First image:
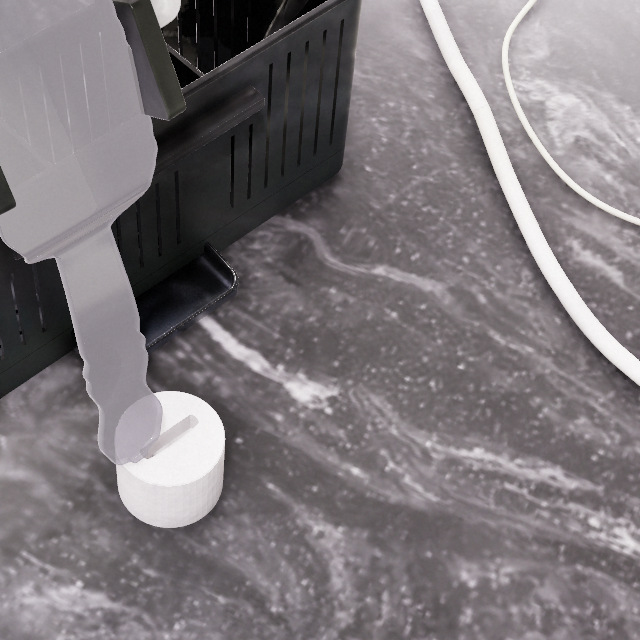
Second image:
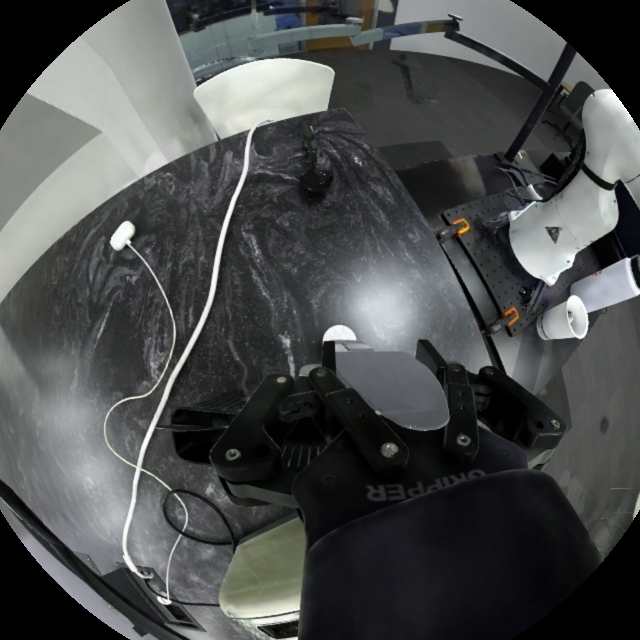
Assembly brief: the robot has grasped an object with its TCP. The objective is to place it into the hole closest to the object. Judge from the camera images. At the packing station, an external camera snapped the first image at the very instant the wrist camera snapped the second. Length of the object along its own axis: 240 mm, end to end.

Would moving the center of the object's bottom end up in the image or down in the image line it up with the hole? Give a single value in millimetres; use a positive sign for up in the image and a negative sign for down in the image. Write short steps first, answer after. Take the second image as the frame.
Leading end at (351, 341), hole at (339, 341)
Gap along the axis ≈ 0.8 mm
Pushed straight in, it lands at (351, 341)
Its miss has a component of 0.3 px up in the image
Scale that way ≈ 0.81 px/mm
Offset = 0.3 / 0.81 = 0.4 mm
So: -0.4
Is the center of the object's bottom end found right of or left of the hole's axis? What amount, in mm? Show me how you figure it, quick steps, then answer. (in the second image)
Leading end at (351, 341), hole at (339, 341)
Gap along the axis ≈ 0.8 mm
Pushed straight in, it lands at (351, 341)
Its miss has a component of 12.1 px right
Scale that way ≈ 0.81 px/mm
Offset = 12.1 / 0.81 = 14.9 mm
So: Right, 14.9 mm
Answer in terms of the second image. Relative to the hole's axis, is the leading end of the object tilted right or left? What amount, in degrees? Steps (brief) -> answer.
Leading end at (351, 341)
50 mm back along its center line: (357, 346)
If it were straight, that would be at (357, 335)
The difference has a component of 0.7 px left
At about 0.96 px/mm, that's 0.7 / 0.96 = 0.7 mm
Its top leans asin(0.7 / 50) = 1° that way, so its leading end points right
So: Right, 1 degree
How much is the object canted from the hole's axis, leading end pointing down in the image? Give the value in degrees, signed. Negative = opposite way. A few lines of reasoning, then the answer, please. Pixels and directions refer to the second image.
Leading end at (351, 341)
50 mm back along its center line: (357, 346)
If it were straight, that would be at (357, 335)
The difference has a component of 10.4 px down in the image
At about 0.97 px/mm, that's 10.4 / 0.97 = 10.7 mm
Its top leans asin(10.7 / 50) = 12° that way, so its leading end points up in the image
So: -12
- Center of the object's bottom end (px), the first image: (139, 458)
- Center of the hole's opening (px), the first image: (169, 436)
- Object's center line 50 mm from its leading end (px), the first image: (117, 367)
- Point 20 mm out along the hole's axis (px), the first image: (169, 409)
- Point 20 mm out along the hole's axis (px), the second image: (341, 339)
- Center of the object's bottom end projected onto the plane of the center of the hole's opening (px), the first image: (139, 459)
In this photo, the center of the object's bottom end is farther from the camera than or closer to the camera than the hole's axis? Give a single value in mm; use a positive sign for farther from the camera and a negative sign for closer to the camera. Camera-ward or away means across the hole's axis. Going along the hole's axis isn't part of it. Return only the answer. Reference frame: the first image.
-9.3
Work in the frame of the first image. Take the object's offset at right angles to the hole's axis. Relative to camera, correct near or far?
Far
